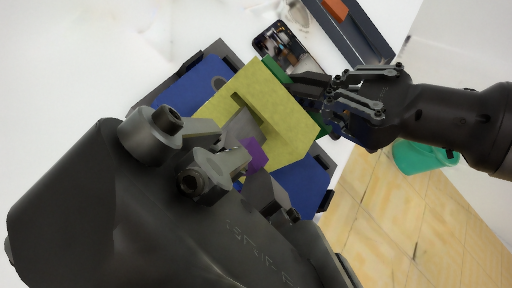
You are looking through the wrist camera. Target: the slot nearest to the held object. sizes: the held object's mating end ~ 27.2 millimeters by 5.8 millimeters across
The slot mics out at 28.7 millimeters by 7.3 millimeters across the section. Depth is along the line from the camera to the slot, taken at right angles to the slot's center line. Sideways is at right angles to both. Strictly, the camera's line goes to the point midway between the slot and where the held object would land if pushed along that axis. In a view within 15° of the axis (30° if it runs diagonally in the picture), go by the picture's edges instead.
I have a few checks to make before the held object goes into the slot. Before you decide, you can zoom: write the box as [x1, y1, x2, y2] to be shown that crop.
[200, 60, 300, 160]
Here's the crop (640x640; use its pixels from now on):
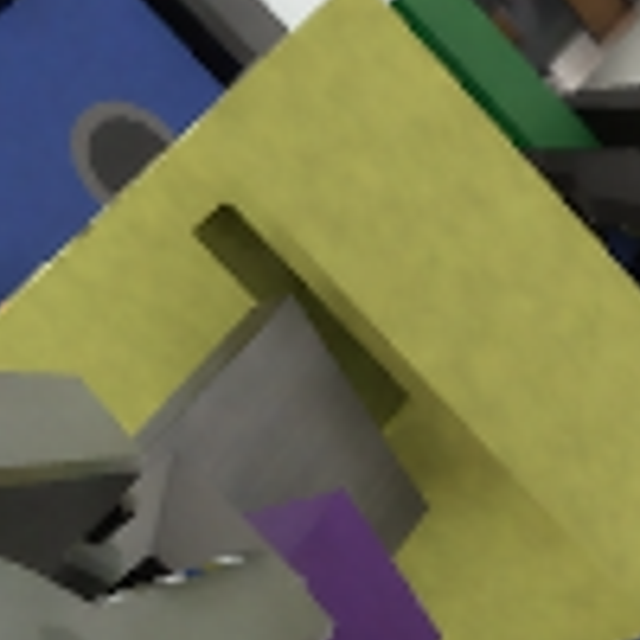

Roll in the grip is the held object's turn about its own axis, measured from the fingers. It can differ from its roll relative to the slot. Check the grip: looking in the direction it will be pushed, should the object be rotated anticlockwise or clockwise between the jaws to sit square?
It should be rotated anticlockwise between the jaws.

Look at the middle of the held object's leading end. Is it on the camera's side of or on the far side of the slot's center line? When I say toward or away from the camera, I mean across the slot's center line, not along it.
Far side

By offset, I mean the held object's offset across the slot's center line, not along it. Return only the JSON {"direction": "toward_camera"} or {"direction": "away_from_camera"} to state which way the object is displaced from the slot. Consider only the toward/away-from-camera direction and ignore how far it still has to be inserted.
{"direction": "away_from_camera"}

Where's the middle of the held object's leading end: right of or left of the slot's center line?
Right

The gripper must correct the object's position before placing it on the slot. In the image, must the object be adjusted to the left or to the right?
To the left

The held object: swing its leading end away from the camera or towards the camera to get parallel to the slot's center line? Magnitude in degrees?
Towards, 2°

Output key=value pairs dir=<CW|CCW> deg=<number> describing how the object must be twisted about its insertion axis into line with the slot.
dir=CCW deg=14

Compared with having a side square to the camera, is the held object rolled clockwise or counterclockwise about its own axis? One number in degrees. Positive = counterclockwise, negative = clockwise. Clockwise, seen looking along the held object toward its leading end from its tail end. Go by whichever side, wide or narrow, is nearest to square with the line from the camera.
-25
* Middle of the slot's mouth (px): (307, 322)
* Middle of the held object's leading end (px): (345, 407)
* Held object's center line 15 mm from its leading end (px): (271, 496)
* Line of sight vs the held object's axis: 48°
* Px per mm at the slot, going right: 10.1
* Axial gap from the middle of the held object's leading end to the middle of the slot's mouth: 2 mm
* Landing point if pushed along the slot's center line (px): (355, 394)
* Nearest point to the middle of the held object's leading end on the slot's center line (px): (297, 334)
